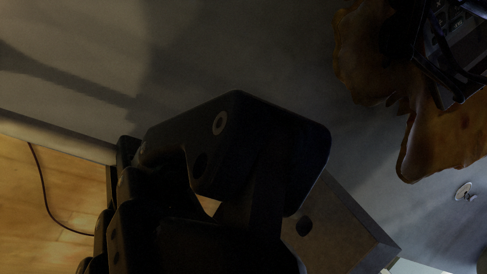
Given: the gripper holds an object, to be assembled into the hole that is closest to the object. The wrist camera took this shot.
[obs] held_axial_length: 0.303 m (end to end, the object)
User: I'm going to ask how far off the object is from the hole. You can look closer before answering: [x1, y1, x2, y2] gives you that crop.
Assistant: [250, 160, 350, 260]
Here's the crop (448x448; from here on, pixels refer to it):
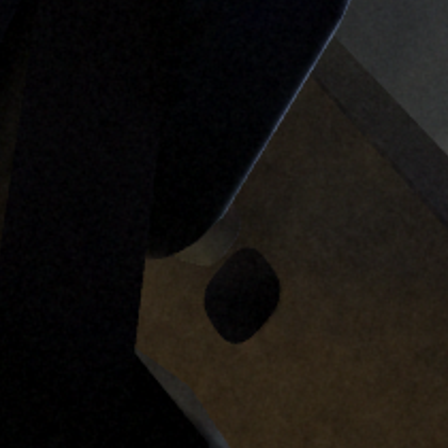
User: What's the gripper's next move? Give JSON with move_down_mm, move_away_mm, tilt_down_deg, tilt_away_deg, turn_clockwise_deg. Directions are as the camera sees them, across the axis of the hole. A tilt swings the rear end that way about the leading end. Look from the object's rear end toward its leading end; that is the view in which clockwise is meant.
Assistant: {"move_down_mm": 8.1, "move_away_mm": -2.7, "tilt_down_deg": -1, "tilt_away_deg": -5, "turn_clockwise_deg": 0}
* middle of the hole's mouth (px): (241, 295)
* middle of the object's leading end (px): (217, 230)
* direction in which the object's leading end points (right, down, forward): [0.79, 0.34, 0.51]
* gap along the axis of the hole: 6 mm
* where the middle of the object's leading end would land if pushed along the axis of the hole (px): (241, 239)
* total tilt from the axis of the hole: 4.8 degrees
